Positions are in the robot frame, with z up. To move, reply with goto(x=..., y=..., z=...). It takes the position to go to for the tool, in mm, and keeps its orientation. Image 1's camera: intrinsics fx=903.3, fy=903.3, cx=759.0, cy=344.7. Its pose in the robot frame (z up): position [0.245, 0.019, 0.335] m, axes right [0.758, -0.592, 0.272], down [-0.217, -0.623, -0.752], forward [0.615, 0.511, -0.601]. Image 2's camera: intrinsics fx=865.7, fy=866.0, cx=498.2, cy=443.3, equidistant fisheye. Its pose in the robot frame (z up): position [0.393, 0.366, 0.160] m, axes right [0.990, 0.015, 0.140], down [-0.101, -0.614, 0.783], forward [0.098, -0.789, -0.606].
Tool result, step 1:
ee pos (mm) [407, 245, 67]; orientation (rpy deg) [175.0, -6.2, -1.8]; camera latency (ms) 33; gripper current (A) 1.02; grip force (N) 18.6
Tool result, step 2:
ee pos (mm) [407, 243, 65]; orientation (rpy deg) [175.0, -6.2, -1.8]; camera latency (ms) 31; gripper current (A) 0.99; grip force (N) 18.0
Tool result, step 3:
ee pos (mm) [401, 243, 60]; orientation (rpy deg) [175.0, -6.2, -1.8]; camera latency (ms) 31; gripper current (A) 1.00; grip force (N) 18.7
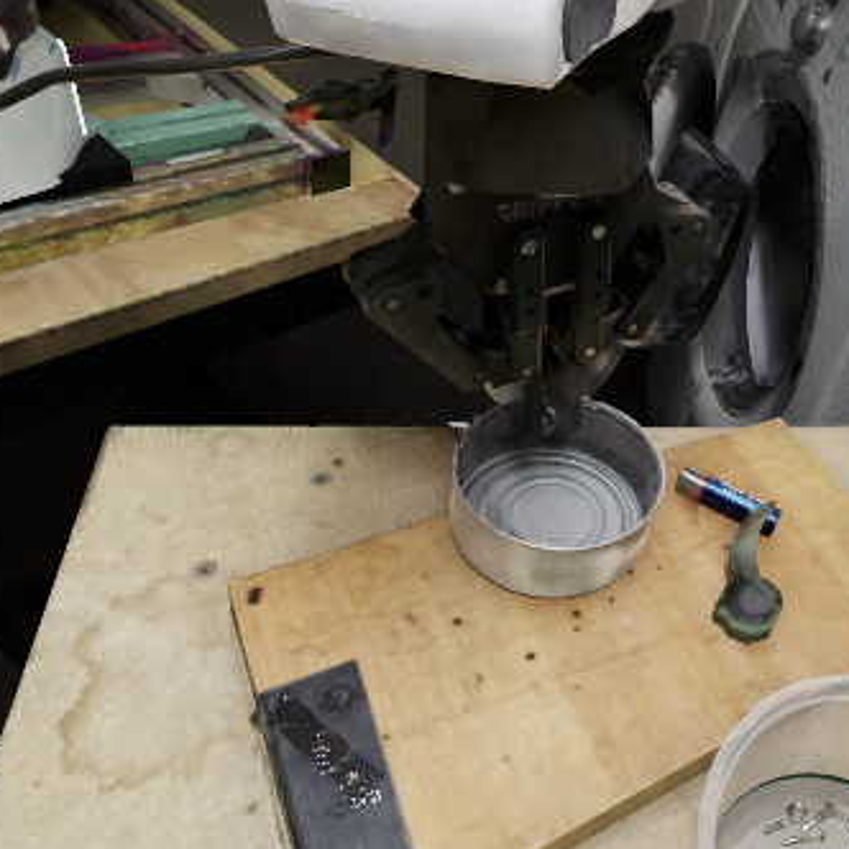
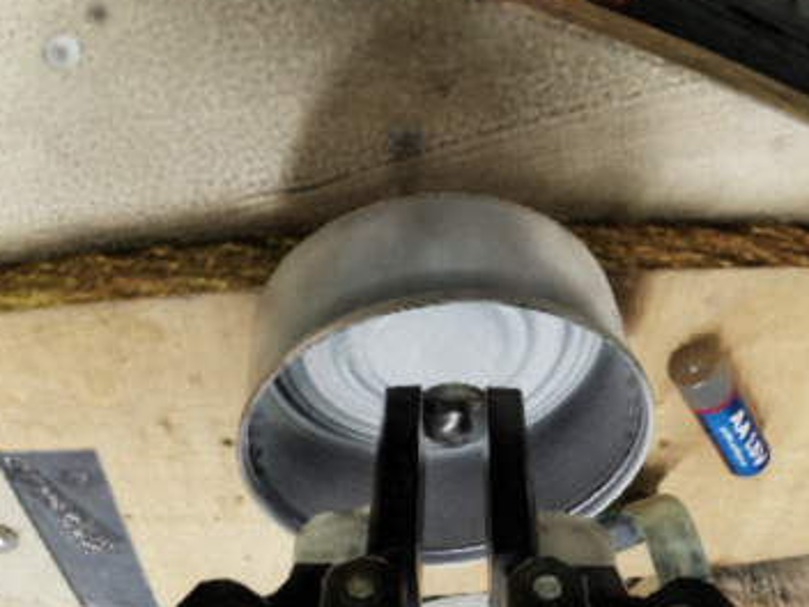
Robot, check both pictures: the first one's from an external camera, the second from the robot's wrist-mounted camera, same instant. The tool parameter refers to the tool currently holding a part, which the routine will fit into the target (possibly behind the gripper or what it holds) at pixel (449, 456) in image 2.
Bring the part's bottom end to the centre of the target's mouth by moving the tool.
goto(x=400, y=222, z=55)
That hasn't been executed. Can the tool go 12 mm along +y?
goto(x=401, y=255, z=60)
